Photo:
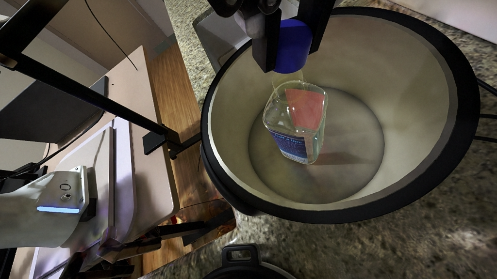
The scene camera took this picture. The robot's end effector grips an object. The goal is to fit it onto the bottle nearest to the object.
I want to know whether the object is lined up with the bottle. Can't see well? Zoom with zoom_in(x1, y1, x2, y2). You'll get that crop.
zoom_in(240, 20, 340, 120)
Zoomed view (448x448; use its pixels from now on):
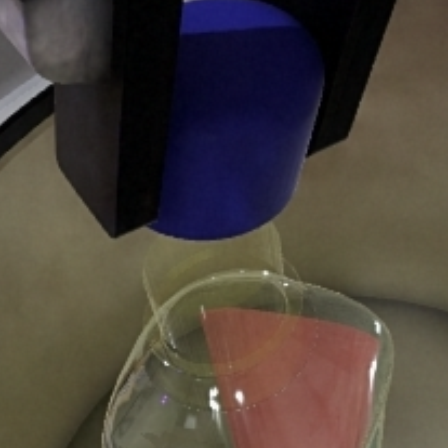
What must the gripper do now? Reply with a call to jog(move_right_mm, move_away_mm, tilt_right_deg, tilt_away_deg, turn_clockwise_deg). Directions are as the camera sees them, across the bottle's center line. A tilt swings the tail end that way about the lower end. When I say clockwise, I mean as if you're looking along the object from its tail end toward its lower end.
jog(-2.0, -3.8, -16, 3, 0)
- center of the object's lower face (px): (202, 170)
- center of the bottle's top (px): (209, 258)
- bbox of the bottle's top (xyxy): [142, 205, 280, 314]
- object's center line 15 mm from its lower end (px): (215, 85)
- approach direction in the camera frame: [0.36, 0.37, 0.85]
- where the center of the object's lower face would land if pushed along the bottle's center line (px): (216, 240)
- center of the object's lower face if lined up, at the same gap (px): (193, 190)
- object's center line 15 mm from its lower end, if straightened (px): (186, 89)
